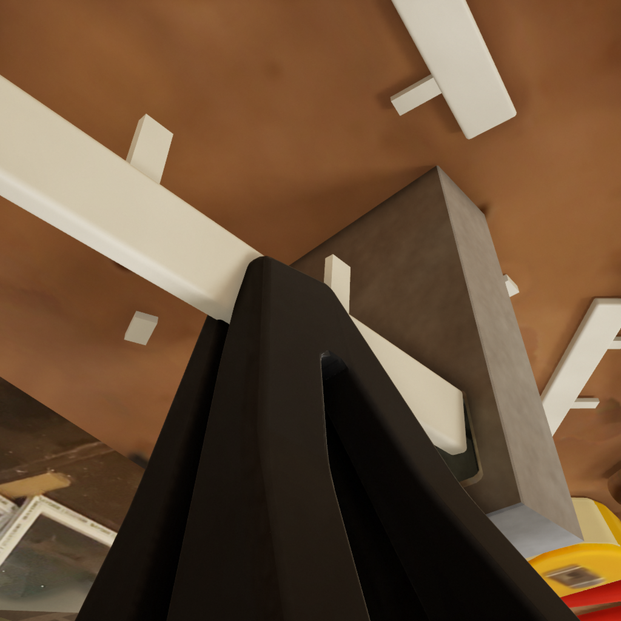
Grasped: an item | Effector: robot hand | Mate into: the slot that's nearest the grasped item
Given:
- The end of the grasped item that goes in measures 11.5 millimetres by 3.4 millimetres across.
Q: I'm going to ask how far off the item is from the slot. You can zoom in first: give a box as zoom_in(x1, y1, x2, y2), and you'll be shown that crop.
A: zoom_in(330, 320, 530, 520)
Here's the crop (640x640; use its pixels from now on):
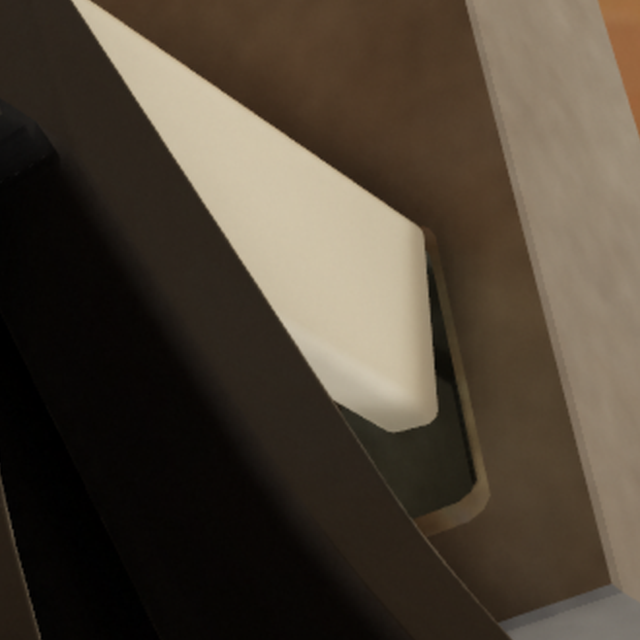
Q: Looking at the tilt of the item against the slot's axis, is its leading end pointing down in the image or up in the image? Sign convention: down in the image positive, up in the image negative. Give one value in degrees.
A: -1
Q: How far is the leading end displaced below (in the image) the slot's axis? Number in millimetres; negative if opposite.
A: -2.8
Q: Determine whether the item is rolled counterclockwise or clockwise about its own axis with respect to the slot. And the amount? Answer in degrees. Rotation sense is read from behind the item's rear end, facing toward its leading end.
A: clockwise, 8°
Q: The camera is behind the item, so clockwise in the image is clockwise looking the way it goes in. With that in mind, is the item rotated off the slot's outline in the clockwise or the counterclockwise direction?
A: It's rotated off in the clockwise direction.
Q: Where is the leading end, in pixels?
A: (409, 330)
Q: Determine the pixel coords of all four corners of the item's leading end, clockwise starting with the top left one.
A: (376, 243), (428, 225), (445, 425), (389, 440)
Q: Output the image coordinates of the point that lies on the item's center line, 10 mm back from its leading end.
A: (301, 262)
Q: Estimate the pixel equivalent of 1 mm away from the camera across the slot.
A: 15.1
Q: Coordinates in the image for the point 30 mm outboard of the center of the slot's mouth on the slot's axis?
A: (36, 152)
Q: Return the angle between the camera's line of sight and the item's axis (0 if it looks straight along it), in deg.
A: 39°
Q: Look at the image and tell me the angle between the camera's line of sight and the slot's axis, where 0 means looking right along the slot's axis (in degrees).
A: 39°
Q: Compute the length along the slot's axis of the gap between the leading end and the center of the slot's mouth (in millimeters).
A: 1.0 mm
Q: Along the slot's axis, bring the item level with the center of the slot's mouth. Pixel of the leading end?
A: (419, 337)
